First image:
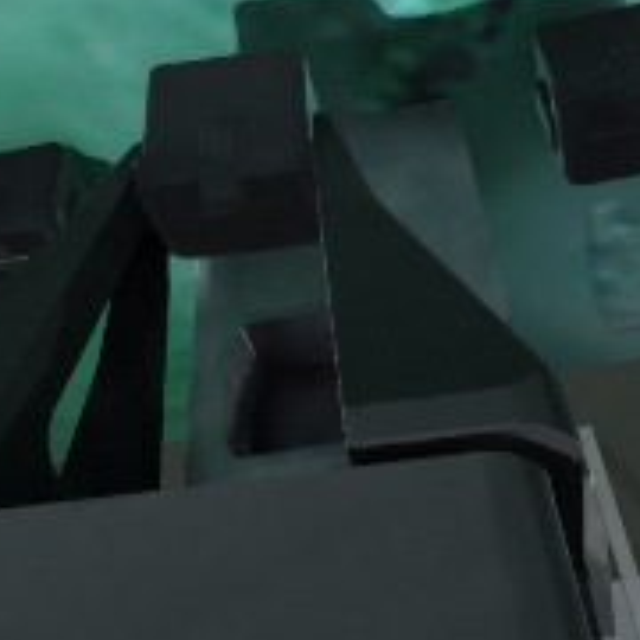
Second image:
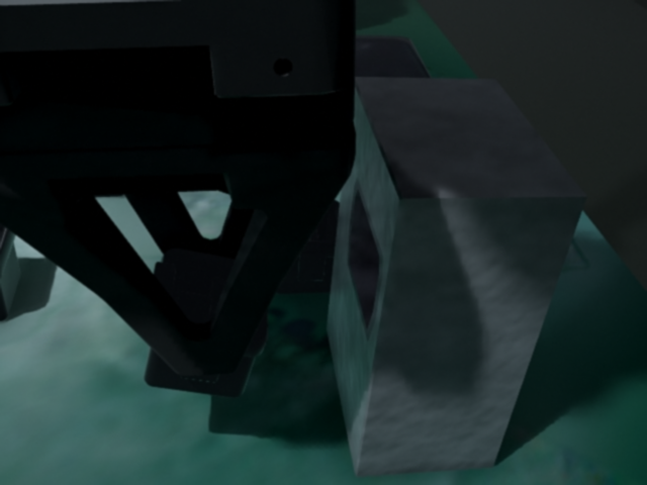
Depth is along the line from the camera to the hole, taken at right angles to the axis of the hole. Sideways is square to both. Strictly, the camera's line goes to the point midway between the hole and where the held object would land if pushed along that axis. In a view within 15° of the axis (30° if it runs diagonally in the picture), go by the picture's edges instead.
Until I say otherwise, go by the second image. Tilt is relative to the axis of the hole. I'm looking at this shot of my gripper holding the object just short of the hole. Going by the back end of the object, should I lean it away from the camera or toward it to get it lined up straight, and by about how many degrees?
Away from the camera, 5.4°

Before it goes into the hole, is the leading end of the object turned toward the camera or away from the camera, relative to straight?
away

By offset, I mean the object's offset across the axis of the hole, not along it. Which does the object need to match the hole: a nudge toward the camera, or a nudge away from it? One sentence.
It needs a nudge toward the camera.

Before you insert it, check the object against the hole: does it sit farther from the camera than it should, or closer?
Farther

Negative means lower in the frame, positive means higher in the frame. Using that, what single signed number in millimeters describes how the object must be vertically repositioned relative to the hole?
+18.3 mm

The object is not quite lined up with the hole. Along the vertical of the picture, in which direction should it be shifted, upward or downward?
Upward

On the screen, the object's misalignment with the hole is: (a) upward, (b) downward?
(b) downward

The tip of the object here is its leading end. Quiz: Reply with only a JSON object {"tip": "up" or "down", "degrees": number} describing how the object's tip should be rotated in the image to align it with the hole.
{"tip": "up", "degrees": 11.4}

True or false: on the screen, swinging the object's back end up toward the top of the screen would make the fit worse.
True
